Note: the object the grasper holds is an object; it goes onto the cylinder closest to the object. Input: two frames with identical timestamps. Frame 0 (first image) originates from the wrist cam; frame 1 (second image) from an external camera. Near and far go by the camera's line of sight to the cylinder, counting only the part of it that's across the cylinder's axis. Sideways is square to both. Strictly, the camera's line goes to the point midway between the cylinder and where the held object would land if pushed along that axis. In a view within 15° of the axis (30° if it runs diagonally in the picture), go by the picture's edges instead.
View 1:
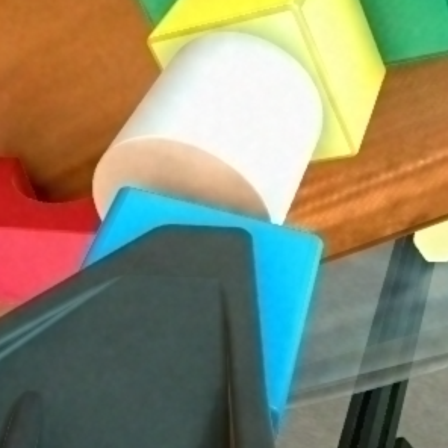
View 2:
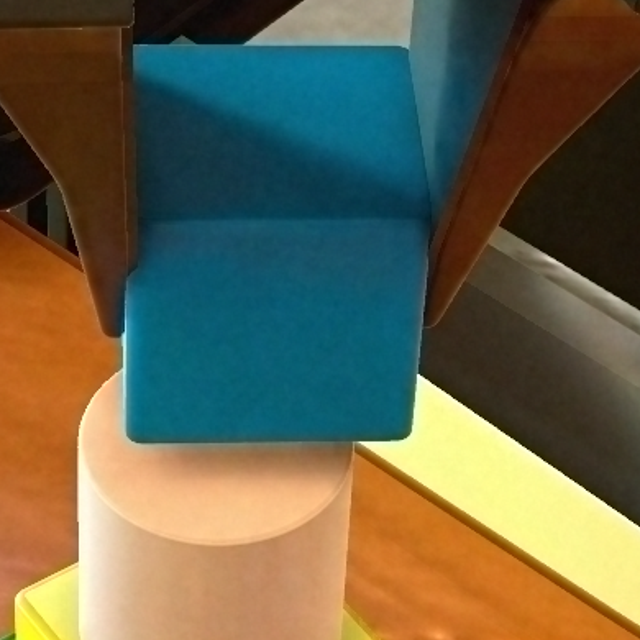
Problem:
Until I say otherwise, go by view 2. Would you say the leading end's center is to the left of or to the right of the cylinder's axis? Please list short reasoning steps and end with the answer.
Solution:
Leading end at (262, 351), cylinder at (216, 439)
Gap along the axis ≈ 5.5 mm
Pushed straight on, it lands at (260, 387)
Its miss has a component of 42.4 px to the right
Scale that way ≈ 9.62 px/mm
Offset = 42.4 / 9.62 = 4.4 mm
So: Right
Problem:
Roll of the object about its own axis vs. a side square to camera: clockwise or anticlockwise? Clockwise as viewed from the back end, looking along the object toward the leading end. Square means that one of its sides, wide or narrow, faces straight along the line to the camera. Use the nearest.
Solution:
Anticlockwise
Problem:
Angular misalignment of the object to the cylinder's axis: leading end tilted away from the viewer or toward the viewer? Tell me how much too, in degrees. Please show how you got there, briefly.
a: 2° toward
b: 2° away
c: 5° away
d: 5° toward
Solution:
Leading end at (262, 351)
20 mm back along its center line: (268, 199)
If it were straight, that would be at (268, 210)
The difference has a component of 11.9 px away from the viewer
At about 6.87 px/mm, that's 11.9 / 6.87 = 1.7 mm
Its back end leans asin(1.7 / 20) = 5° that way, so its leading end points toward the viewer
So: d
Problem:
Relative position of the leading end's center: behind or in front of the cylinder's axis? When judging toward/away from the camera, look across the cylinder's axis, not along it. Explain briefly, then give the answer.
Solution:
View 2: leading end at (262, 351), cylinder at (216, 439)
View 1: leading end at (211, 278), cylinder at (180, 216)
Let g be the gap along the axis, d the offset away from view 2's camera, and s the offset to the right in view 2
s ≈ 4.4 mm
In view 2 it looks 9.3 mm out along the axis: 0.68 g + 0.73 d - 0.01 s = 9.3
In view 1 it looks 8.4 mm across the axis (right is positive): 0.98 d + 0.21 s = 8.4
Solving: g = 5.6 mm, d = 7.6 mm
So: Behind
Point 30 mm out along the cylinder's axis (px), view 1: (94, 371)
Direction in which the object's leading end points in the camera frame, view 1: [0.20, -0.66, 0.72]
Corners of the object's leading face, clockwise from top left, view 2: (119, 263), (391, 261), (413, 443), (125, 446)
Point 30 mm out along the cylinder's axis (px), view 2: (223, 229)
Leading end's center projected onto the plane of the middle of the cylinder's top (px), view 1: (223, 253)
